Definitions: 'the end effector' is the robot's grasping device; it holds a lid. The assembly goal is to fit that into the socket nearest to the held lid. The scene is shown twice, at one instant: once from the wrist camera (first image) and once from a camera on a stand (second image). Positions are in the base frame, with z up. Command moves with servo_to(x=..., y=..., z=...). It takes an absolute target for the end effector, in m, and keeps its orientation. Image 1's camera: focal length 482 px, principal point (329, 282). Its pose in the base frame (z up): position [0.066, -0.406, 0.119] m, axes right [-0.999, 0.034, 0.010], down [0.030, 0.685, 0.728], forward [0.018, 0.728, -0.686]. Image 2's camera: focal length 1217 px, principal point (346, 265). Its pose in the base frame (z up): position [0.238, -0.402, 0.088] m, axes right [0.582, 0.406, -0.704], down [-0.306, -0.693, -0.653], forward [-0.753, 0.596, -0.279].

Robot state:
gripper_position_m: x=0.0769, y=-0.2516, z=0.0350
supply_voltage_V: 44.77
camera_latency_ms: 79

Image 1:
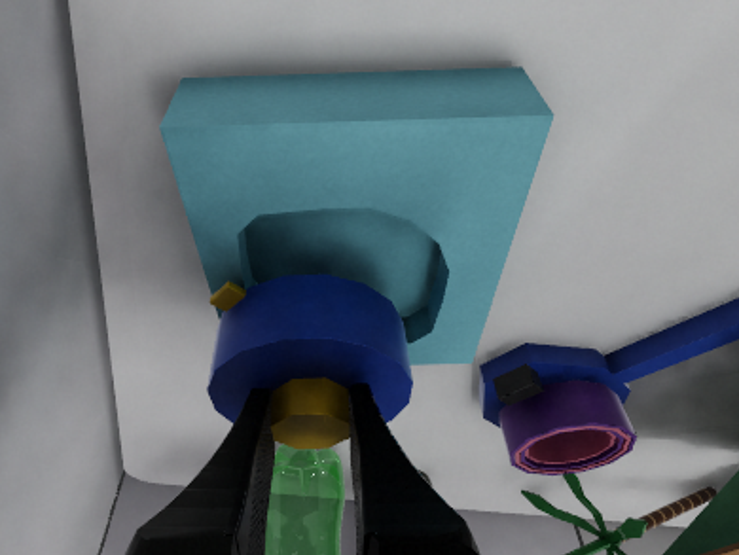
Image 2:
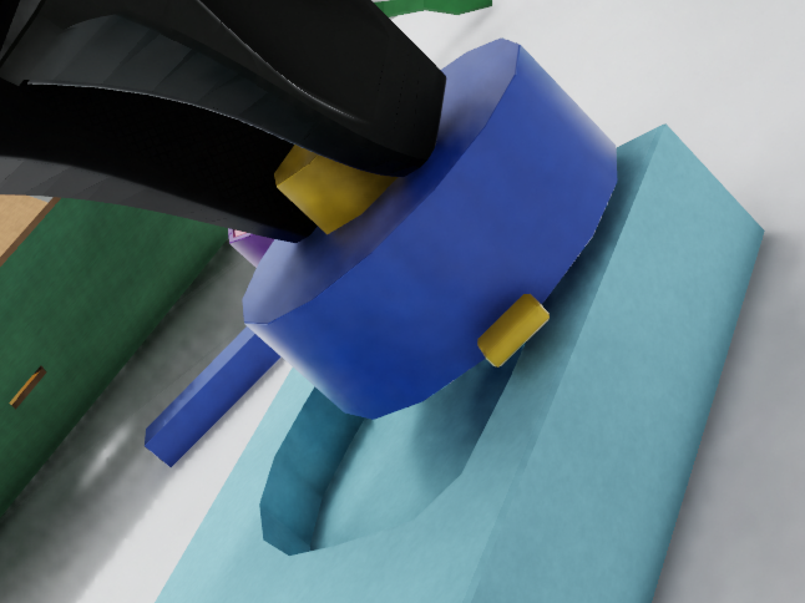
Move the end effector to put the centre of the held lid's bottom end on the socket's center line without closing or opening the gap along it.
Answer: servo_to(x=0.0632, y=-0.2747, z=0.0350)
